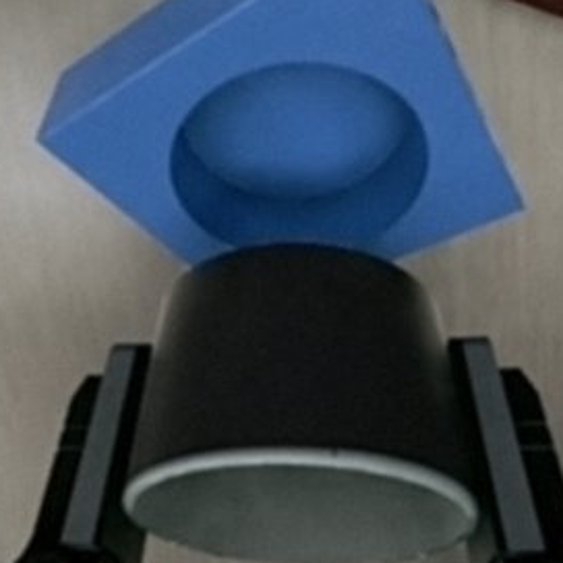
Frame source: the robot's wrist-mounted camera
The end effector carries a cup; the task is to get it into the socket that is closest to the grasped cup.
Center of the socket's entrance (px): [298, 176]
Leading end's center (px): [298, 321]
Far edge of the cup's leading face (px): [302, 383]
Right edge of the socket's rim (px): [429, 168]
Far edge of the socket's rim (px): [303, 258]
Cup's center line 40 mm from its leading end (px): [294, 522]
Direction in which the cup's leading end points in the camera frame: [0.05, -0.76, 0.65]
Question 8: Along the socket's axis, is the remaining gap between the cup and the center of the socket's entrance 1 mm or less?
No
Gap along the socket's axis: 35.4 mm
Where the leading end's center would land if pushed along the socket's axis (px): [292, 203]
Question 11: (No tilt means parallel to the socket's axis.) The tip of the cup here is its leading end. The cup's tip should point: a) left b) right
a
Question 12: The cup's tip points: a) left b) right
b
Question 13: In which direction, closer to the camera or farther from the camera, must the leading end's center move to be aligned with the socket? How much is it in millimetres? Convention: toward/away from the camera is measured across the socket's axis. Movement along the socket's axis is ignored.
Closer, 9.0 mm
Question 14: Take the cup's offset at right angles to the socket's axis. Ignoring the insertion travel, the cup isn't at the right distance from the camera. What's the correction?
Bring it closer to the camera.
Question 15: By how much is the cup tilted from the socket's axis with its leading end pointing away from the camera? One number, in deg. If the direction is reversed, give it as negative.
-0.5
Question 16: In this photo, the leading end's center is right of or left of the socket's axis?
Left
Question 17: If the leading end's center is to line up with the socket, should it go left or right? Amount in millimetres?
Right, 1.9 mm
